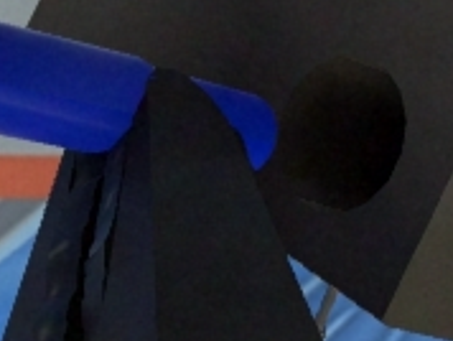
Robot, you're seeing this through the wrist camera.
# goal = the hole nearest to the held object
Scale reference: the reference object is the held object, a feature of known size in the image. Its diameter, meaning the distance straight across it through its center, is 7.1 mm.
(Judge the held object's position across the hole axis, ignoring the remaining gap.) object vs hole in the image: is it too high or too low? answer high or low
low
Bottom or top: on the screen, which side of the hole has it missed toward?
bottom
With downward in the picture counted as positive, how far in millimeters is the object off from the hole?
+2.3 mm
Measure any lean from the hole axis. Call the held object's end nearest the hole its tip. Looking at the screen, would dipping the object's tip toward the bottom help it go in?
Yes
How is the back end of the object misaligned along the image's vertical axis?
Tilted down
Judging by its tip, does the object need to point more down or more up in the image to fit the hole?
down
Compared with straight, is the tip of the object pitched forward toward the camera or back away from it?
The tip is pitched back away from the camera.
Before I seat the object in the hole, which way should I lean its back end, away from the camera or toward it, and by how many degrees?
Away from the camera, by 3 degrees.
